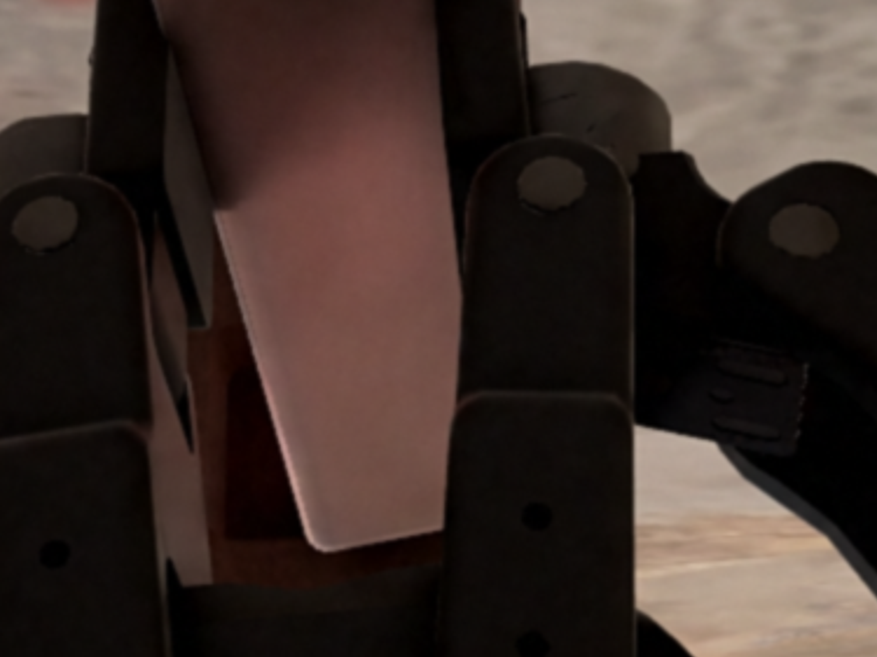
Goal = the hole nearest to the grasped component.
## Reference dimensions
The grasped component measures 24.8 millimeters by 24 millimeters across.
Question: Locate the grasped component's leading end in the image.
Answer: x=394, y=448
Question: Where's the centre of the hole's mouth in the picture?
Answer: x=316, y=427
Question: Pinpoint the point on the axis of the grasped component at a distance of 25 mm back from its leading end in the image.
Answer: x=369, y=327
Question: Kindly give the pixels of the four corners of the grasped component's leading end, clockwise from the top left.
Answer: x=283, y=384, x=473, y=347, x=511, y=515, x=309, y=556
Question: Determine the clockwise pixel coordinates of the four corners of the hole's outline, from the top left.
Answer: x=209, y=323, x=422, y=317, x=427, y=534, x=205, y=541
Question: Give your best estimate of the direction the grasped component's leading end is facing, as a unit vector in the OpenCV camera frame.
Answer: [0.06, 0.61, 0.79]
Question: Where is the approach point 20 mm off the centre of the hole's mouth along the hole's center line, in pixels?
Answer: x=302, y=381
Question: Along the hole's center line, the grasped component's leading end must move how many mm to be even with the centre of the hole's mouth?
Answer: 4.8 mm
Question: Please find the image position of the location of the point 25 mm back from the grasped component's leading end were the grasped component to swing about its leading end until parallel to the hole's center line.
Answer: x=384, y=391
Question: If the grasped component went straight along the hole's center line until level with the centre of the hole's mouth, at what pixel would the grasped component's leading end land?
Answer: x=395, y=457
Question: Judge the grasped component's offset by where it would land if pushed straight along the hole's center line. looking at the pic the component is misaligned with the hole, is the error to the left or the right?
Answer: to the right
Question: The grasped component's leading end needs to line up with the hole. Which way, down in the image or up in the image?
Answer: up
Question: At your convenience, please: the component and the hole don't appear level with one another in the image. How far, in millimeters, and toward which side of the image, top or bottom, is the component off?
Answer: Toward the bottom, 3.9 mm
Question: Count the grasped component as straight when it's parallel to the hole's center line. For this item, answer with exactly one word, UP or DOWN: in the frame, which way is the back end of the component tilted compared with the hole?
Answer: UP
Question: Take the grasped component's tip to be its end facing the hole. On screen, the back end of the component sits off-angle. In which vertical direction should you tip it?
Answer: Down
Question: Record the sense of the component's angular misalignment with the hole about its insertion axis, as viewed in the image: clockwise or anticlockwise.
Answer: anticlockwise
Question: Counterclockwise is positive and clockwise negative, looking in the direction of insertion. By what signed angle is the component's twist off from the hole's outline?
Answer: +9.6°
